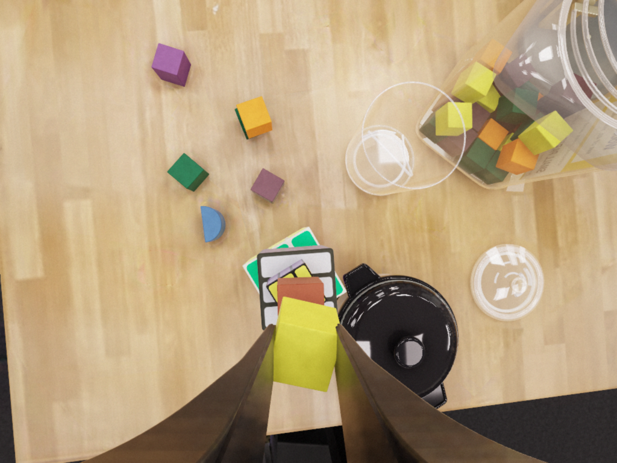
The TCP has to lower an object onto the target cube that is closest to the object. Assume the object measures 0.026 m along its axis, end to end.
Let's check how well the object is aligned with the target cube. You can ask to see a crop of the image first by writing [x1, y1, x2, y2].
[240, 260, 380, 400]
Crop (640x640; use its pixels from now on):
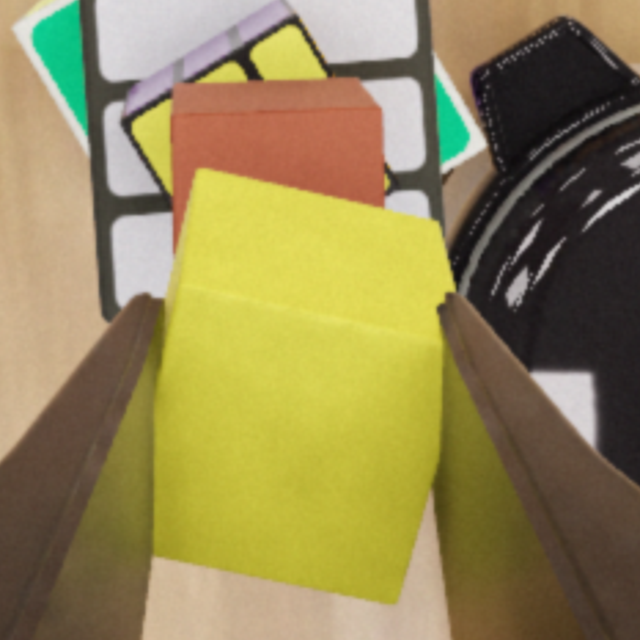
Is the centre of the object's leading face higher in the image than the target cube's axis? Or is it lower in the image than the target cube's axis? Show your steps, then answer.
Leading end at [289, 305], target cube at [280, 218]
Gap along the axis ≈ 22.4 mm
Pushed straight on, it lands at [276, 247]
Its miss has a component of 28.9 px down in the image
Scale that way ≈ 8.41 px/mm
Offset = 28.9 / 8.41 = 3.4 mm
Answer: Lower
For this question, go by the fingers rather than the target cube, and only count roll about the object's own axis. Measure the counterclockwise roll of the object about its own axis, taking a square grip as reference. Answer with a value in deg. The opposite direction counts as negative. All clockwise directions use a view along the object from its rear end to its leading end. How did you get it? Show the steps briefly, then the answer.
Across its leading end, its midline runs from [169, 278] to [409, 331]
Square in the fingers, that would run from [166, 305] to [413, 305]
So it's rolled about 13° clockwise
Answer: -13
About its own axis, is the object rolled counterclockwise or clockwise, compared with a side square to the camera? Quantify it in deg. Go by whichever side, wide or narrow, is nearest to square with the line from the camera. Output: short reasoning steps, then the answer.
Across its leading end, its midline runs from [169, 278] to [409, 331]
Square to the camera, that would run from [166, 307] to [413, 303]
So it's rolled about 14° clockwise
Answer: 14° clockwise
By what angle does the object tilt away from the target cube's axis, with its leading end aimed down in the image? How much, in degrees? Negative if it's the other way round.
-11
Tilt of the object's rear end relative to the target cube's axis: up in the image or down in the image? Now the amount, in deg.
11° down
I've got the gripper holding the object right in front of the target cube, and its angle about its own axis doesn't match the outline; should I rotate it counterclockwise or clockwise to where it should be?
Rotate it 15° counterclockwise.
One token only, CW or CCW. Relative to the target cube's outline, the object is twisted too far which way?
CW
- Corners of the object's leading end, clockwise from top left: [197, 164], [440, 219], [378, 440], [142, 389]
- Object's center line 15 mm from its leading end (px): [290, 384]
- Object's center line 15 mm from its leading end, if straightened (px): [301, 354]
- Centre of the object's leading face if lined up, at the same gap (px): [293, 272]
